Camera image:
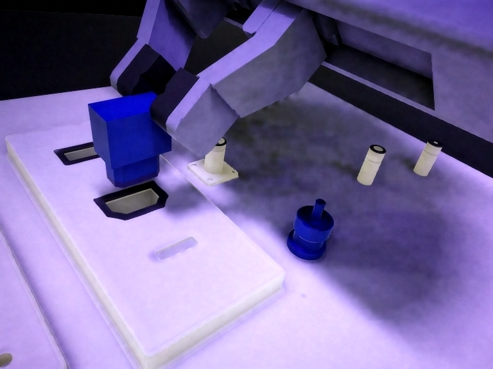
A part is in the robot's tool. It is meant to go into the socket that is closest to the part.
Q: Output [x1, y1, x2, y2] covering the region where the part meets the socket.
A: [70, 70, 230, 230]
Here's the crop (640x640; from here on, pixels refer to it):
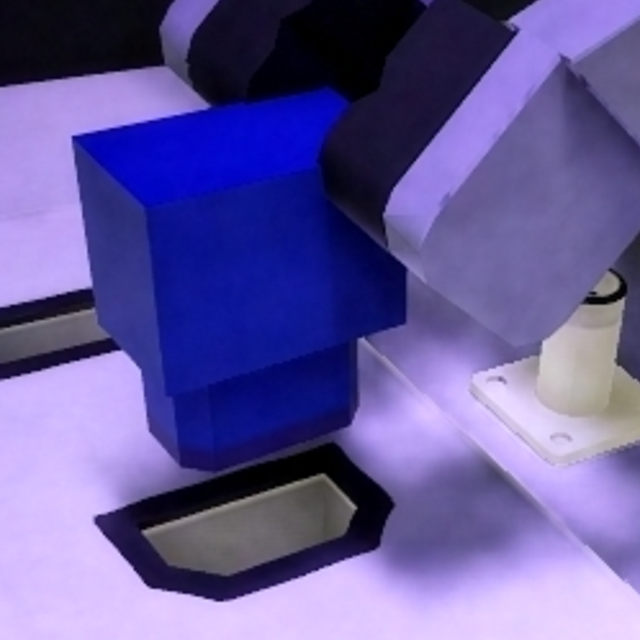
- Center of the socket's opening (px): (259, 523)
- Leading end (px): (261, 425)
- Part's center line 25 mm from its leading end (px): (245, 161)
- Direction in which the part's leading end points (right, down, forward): [-0.12, 0.79, 0.60]
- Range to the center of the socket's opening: 14.3 cm
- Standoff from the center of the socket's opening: 1.1 cm
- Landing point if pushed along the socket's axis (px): (261, 522)
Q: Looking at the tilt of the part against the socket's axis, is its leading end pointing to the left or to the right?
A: Right
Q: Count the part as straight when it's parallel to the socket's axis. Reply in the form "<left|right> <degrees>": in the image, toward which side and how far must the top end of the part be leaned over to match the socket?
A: right 2.8
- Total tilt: 2.9°
